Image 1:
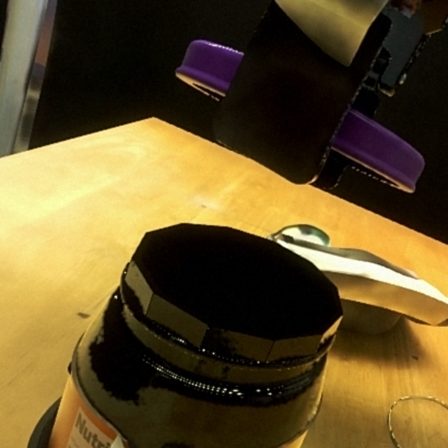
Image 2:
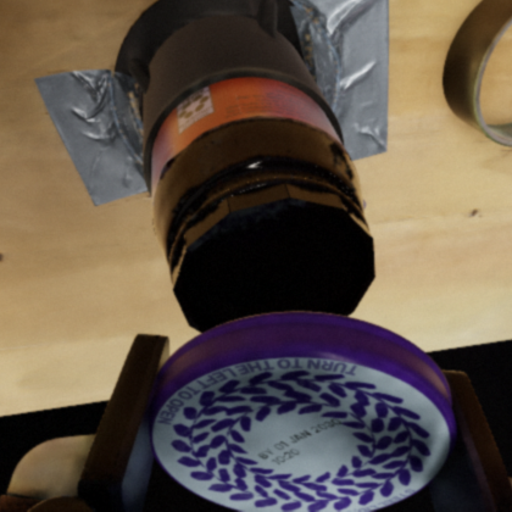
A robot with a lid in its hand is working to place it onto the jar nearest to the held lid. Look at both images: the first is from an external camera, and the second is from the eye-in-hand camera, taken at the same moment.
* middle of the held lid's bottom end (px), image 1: (302, 139)
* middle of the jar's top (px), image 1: (248, 274)
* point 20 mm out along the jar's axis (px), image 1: (271, 214)
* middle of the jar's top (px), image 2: (278, 284)
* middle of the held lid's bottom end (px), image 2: (300, 413)
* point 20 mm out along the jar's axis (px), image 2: (292, 336)
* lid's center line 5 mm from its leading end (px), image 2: (300, 434)
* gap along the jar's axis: 42 mm
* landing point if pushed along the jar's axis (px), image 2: (269, 285)
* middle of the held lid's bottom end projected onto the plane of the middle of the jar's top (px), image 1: (250, 270)
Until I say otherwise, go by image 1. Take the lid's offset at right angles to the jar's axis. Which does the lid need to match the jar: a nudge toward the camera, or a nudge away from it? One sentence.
It needs a nudge toward the camera.
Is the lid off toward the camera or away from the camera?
away from the camera
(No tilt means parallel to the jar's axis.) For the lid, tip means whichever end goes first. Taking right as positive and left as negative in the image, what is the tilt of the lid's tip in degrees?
-2.8°
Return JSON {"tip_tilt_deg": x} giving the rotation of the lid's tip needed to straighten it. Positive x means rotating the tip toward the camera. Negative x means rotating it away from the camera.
{"tip_tilt_deg": -13.5}
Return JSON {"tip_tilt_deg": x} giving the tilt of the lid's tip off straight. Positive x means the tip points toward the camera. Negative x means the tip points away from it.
{"tip_tilt_deg": 13.5}
